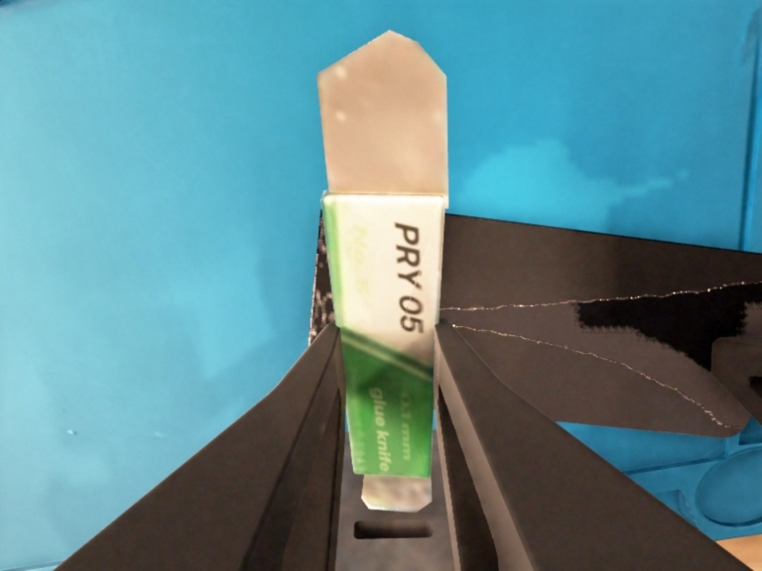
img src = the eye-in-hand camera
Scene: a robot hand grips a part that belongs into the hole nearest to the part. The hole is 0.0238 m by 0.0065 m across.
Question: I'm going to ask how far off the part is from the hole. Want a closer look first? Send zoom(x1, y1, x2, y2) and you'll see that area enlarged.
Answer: zoom(210, 261, 520, 571)
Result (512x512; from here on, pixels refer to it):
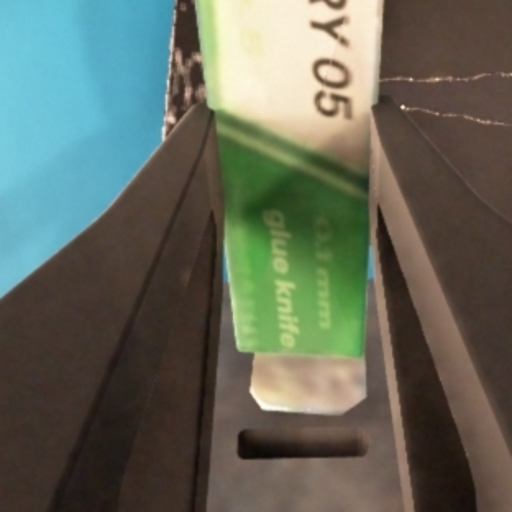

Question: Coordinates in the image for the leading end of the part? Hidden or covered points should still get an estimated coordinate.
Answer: (304, 413)

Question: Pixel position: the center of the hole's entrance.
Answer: (304, 442)

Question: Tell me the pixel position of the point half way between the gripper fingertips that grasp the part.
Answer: (293, 131)

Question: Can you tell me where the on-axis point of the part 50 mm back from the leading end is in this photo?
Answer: (302, 209)

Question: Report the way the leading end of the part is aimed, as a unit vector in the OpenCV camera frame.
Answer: [0.02, 0.84, 0.55]

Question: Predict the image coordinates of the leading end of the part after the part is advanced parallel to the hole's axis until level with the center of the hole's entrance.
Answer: (305, 430)

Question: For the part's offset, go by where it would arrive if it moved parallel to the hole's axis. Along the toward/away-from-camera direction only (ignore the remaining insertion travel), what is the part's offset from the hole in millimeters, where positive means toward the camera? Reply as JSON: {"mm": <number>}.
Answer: {"mm": -2.6}

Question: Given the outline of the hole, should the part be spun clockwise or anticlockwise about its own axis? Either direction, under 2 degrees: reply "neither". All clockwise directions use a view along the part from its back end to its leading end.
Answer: Anticlockwise

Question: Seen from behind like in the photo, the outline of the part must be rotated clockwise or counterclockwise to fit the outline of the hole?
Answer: counterclockwise

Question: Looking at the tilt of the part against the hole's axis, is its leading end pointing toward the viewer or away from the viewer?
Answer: Away

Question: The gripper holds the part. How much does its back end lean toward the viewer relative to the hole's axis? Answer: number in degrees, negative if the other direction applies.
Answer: 9
